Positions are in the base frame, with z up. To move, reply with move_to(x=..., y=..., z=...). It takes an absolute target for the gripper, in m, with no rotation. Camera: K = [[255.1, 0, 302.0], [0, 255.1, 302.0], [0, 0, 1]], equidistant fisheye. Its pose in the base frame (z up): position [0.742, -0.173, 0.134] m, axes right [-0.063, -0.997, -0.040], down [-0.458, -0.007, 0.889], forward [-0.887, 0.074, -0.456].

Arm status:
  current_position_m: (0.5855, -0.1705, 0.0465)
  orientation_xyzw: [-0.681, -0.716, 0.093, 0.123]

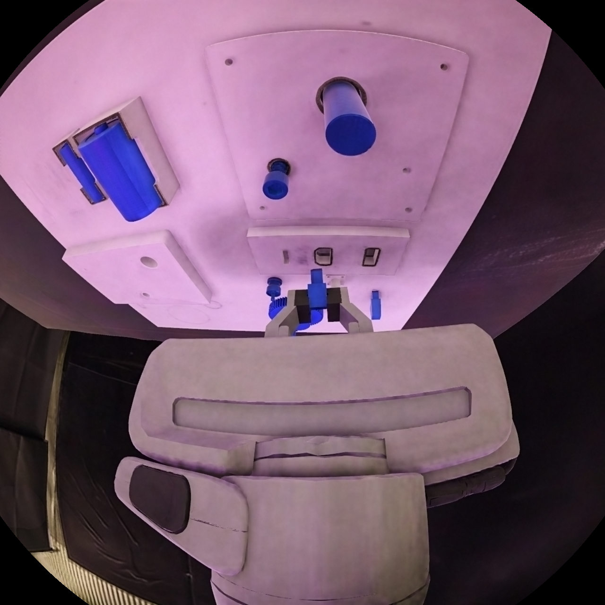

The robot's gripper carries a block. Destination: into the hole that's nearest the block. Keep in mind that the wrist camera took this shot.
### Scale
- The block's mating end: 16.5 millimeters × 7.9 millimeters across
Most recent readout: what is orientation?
[-0.681, -0.716, 0.093, 0.123]
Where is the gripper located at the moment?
(0.5855, -0.1705, 0.0465)
